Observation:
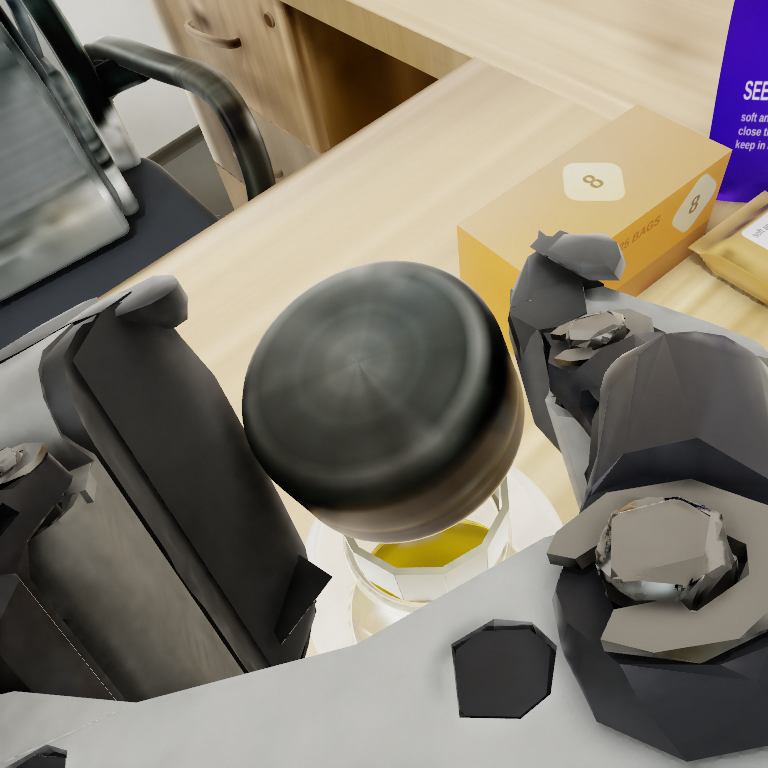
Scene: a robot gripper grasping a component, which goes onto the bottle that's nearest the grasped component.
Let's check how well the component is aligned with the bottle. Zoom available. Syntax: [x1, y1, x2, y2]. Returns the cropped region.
[170, 200, 640, 670]
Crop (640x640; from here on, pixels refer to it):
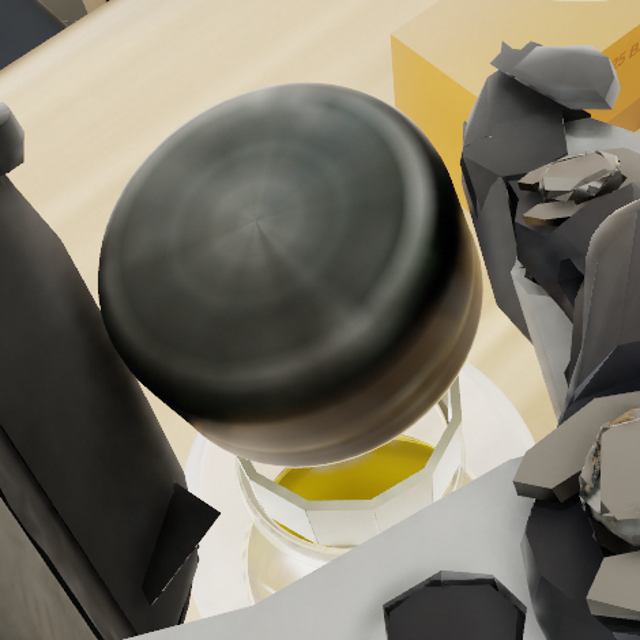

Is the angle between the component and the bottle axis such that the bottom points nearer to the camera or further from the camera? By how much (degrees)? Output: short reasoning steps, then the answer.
Bottom at [313, 302]
10 mm back along its center line: [286, 264]
If it were straight, that would be at [303, 257]
The difference has a component of 1.6 px nearer to the camera
At about 7.24 px/mm, that's 1.6 / 7.24 = 0.2 mm
Its rear end leans asin(0.2 / 10) = 1° that way, so its bottom points further from the camera
=> further, 1°

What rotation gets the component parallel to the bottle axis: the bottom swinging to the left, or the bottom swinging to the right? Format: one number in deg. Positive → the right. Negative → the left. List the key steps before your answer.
Bottom at [313, 302]
10 mm back along its center line: [286, 264]
If it were straight, that would be at [303, 257]
The difference has a component of 17.8 px to the left
At about 8.79 px/mm, that's 17.8 / 8.79 = 2.0 mm
Its rear end leans asin(2.0 / 10) = 12° that way, so its bottom points to the right
=> -12

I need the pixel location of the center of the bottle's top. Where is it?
[339, 393]

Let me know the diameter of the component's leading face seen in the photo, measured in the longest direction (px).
340 px

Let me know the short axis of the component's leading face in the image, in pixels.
288 px

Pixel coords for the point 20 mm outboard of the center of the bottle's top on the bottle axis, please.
[324, 325]

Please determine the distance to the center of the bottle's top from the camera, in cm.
13.5 cm

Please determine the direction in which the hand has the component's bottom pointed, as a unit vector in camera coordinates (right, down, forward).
[0.33, 0.49, 0.81]

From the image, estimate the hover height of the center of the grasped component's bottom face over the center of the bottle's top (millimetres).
26.1 mm

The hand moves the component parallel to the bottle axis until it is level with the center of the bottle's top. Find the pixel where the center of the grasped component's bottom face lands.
[335, 394]
